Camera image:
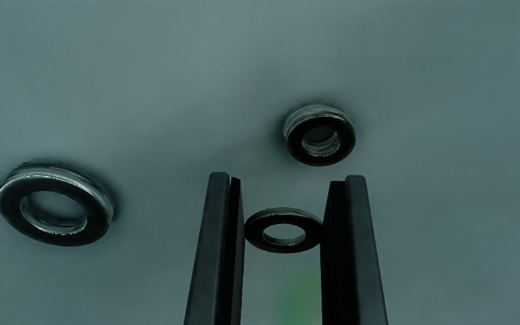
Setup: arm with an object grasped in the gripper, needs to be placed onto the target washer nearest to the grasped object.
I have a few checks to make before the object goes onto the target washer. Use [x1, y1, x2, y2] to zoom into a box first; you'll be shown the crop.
[180, 50, 440, 310]
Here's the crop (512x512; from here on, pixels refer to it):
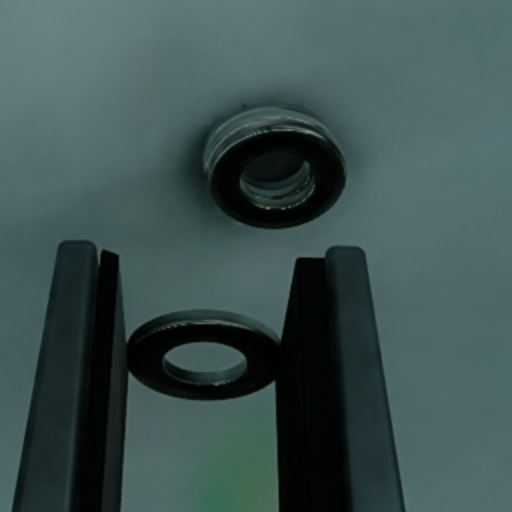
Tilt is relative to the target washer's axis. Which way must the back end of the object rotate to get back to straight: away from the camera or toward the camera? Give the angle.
Toward the camera, 9°
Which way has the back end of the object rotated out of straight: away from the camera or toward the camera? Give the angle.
Away from the camera, 9°
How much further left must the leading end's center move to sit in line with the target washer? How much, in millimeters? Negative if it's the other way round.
-11
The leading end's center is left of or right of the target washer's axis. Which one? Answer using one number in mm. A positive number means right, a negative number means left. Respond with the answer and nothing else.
-11
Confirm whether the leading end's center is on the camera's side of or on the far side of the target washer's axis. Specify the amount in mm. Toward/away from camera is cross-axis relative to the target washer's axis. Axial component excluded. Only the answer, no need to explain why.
3 mm to the far side
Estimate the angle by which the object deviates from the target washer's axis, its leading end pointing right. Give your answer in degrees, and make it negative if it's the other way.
1
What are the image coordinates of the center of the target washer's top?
[277, 181]
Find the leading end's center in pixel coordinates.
[204, 350]
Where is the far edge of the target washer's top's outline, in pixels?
[277, 231]
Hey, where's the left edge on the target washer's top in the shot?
[207, 184]
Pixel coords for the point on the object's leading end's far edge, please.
[209, 388]
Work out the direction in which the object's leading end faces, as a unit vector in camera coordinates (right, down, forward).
[0.04, -0.79, 0.61]
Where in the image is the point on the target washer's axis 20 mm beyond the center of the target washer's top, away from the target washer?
[285, 284]
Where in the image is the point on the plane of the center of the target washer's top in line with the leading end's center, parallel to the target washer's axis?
[203, 202]
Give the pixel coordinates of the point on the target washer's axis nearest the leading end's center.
[289, 330]
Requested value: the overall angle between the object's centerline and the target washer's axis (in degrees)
9
